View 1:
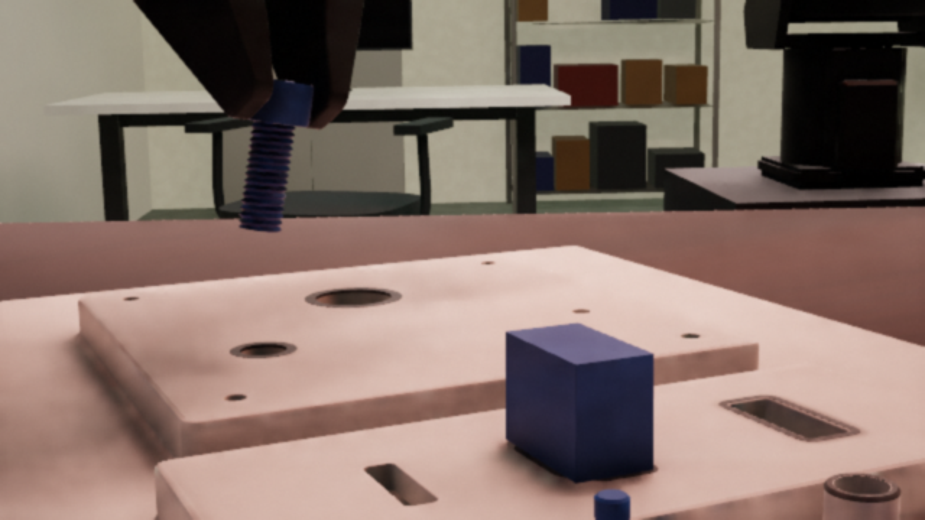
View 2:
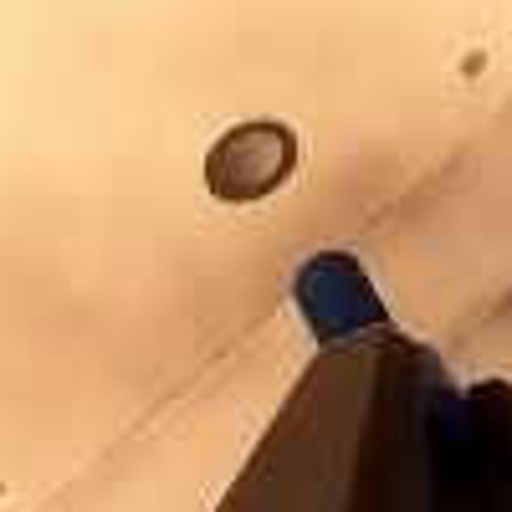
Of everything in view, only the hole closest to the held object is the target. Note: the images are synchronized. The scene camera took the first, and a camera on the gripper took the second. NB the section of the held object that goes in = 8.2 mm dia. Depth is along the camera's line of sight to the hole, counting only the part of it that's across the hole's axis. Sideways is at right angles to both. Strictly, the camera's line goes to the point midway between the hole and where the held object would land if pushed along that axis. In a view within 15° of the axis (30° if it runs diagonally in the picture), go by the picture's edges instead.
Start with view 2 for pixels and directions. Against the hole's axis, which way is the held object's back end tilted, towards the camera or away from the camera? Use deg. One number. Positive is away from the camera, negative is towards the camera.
-10
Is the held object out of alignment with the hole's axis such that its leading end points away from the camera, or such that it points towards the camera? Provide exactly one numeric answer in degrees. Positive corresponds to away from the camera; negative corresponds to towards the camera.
10
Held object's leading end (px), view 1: (259, 229)
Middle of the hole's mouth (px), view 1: (263, 349)
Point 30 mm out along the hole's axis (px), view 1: (256, 192)
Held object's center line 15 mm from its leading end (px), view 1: (269, 149)
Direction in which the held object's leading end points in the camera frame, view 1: [-0.14, 0.98, 0.10]
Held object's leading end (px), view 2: (326, 279)
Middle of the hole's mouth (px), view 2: (251, 162)
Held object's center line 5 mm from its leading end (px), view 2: (340, 305)
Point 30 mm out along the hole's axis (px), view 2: (350, 322)
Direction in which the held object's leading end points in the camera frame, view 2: [-0.32, -0.48, 0.82]
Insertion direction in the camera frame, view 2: [-0.41, -0.57, 0.71]
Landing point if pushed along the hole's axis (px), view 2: (252, 160)
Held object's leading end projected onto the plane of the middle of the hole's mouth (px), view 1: (264, 349)
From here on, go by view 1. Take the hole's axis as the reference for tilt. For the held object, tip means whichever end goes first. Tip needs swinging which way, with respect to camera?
Away from the camera.
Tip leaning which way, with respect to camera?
Toward the camera.
